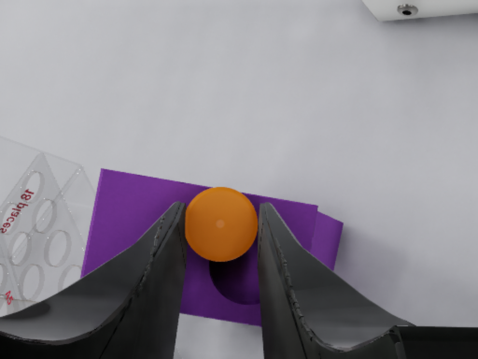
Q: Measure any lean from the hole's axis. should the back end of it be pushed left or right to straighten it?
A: right
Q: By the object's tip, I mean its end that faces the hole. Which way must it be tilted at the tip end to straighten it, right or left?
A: left
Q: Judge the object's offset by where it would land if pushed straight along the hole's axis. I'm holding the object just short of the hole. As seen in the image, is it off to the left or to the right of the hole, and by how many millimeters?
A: To the left, 7.9 mm
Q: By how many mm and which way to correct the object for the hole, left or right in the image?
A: 7.9 mm right
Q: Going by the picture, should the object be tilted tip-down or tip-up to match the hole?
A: tip-up
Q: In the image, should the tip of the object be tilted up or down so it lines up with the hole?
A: up
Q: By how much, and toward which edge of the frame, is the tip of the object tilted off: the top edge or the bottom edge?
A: 3.0° toward the bottom edge
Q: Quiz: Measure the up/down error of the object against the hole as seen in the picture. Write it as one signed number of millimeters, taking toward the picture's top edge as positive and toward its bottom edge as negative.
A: +11.8 mm
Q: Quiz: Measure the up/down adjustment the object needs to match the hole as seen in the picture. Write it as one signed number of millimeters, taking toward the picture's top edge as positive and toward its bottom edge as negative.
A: -11.8 mm
